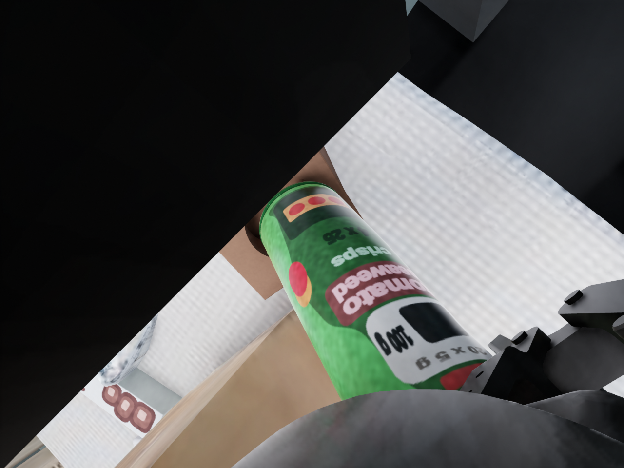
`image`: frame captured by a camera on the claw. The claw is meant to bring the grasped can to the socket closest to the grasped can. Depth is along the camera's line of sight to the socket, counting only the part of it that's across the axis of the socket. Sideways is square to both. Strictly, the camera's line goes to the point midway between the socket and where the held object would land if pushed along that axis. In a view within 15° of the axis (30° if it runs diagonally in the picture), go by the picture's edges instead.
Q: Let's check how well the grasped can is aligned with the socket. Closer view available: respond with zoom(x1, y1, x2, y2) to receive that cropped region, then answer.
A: zoom(170, 40, 470, 340)
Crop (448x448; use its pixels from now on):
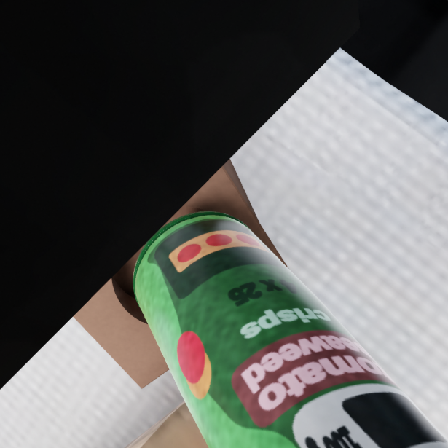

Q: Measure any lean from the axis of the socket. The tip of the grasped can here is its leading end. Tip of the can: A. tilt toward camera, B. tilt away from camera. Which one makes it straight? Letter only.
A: B

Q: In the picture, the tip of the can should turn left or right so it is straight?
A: right

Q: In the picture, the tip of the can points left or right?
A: left

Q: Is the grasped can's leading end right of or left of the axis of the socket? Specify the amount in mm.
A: Right, 8 mm

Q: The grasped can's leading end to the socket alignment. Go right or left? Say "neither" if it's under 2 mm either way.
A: Left

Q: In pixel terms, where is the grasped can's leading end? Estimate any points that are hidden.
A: (197, 271)

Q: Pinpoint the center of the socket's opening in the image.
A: (178, 270)

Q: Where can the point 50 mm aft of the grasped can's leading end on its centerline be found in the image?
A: (234, 326)

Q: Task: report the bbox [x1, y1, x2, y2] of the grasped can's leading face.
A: [132, 210, 258, 326]

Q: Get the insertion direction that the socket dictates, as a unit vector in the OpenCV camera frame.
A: [-0.24, -0.41, 0.88]

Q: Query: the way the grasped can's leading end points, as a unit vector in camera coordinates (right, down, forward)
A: [-0.34, -0.50, 0.80]

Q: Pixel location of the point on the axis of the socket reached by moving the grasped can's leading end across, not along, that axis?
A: (183, 280)

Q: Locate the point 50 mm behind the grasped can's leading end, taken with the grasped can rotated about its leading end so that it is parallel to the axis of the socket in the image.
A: (222, 316)

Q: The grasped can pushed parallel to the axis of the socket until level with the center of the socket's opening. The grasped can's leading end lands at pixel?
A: (191, 262)
